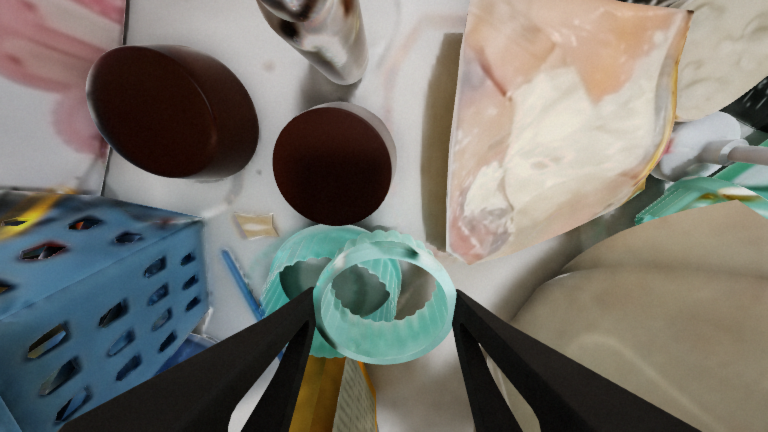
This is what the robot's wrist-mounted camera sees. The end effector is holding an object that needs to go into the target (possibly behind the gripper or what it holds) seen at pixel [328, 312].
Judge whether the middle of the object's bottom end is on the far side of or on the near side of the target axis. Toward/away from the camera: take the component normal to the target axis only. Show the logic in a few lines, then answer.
Leading end at (384, 280), target at (328, 312)
Gap along the axis ≈ 1.6 mm
Pushed straight in, it lands at (384, 278)
Its miss has a component of 40.8 px to the near side
Scale that way ≈ 1.37 px/mm
Offset = 40.8 / 1.37 = 29.8 mm
Final answer: near side

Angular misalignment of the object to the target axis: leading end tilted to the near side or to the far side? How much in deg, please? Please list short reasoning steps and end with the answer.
Leading end at (384, 280)
20 mm back along its center line: (384, 306)
If it were straight, that would be at (384, 306)
The difference has a component of 0.2 px to the near side
At about 1.66 px/mm, that's 0.2 / 1.66 = 0.1 mm
Its back end leans asin(0.1 / 20) = 0° that way
Final answer: 0 degrees
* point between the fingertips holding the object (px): (384, 298)
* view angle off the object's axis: 37 degrees
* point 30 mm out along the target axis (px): (314, 359)
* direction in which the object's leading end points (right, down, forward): [-0.01, -0.37, 0.93]
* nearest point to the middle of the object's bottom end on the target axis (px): (327, 314)
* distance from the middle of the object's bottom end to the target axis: 41.5 mm
